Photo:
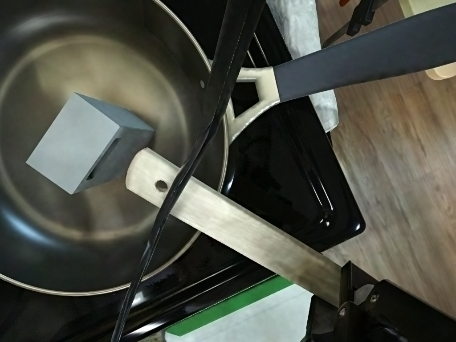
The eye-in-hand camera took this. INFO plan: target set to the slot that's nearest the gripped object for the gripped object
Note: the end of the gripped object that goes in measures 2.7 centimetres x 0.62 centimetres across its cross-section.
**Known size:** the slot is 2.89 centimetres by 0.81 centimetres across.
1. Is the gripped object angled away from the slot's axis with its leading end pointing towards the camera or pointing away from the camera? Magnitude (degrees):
Away, 5°
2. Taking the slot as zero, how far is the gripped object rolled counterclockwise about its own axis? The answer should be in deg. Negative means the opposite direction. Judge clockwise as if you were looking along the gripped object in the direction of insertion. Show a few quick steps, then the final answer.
Across its leading end, its midline runs from (125, 178) to (137, 149)
Matched to the slot, that would run from (122, 179) to (139, 149)
So it's rolled about 17° counterclockwise
Final answer: 17
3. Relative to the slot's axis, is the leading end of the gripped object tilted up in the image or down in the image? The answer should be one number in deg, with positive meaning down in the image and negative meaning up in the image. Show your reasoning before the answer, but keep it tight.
Leading end at (131, 164)
50 mm back along its center line: (208, 210)
If it were straight, that would be at (203, 217)
The difference has a component of 8.3 px up in the image
At about 1.79 px/mm, that's 8.3 / 1.79 = 4.6 mm
Its rear end leans asin(4.6 / 50) = 5° that way, so its leading end points down in the image
Final answer: 5
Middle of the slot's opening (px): (103, 159)
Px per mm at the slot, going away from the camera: 0.6
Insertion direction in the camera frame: [-0.80, -0.60, -0.07]
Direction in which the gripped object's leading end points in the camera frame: [-0.86, -0.51, -0.01]
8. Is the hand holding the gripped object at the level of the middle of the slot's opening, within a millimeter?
No
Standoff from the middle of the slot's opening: 13.4 mm
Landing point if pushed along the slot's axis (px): (111, 150)
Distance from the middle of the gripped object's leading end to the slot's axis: 6.4 mm
